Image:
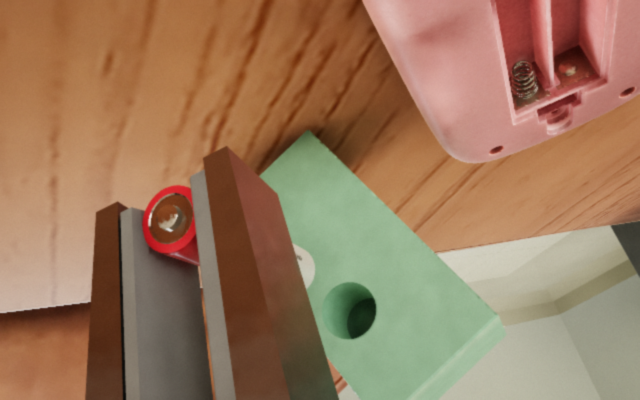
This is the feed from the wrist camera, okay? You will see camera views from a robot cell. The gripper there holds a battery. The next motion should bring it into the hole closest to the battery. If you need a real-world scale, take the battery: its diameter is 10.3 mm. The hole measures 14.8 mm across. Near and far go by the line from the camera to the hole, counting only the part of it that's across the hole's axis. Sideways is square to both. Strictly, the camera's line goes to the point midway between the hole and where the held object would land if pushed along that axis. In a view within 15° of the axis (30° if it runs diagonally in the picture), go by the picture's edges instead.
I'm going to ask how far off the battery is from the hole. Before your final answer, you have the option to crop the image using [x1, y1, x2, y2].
[230, 190, 420, 380]
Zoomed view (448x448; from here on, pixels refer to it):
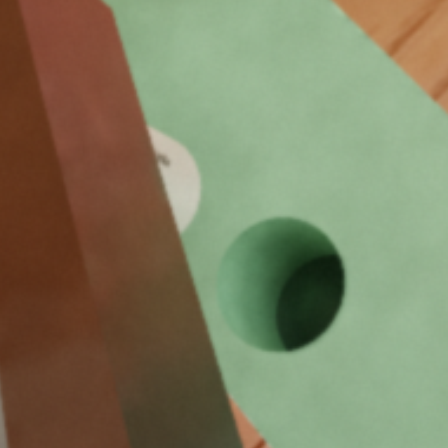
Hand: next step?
Swing the battery's rear end 3° toward the top of the picture, pivoting on its leading end. Shift the battery 2.7 mm to the near side. Then guide it straight in.
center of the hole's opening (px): (279, 283)
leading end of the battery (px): (149, 192)
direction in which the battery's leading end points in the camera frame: [0.37, 0.29, 0.89]
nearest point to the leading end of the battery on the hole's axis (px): (165, 218)
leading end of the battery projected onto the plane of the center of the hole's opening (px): (265, 261)
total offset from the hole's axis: 3.0 mm
